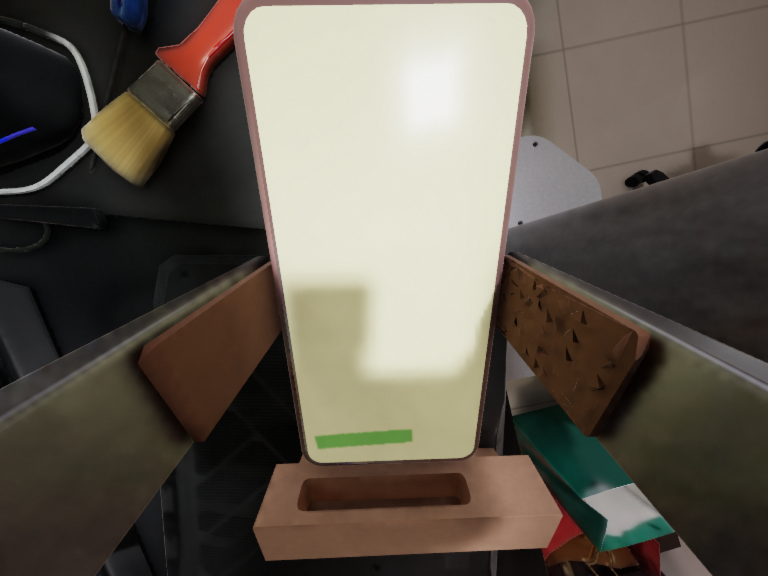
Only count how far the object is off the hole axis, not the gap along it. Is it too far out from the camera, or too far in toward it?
Too far out from the camera, 2 mm.

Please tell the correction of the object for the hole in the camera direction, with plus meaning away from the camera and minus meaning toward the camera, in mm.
-2 mm

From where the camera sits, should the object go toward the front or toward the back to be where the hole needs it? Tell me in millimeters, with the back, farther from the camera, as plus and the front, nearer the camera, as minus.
-2 mm

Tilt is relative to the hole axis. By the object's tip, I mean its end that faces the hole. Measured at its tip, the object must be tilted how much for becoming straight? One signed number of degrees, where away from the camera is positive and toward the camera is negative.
+4.5°

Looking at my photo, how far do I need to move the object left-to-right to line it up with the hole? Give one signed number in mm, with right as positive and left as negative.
-3 mm
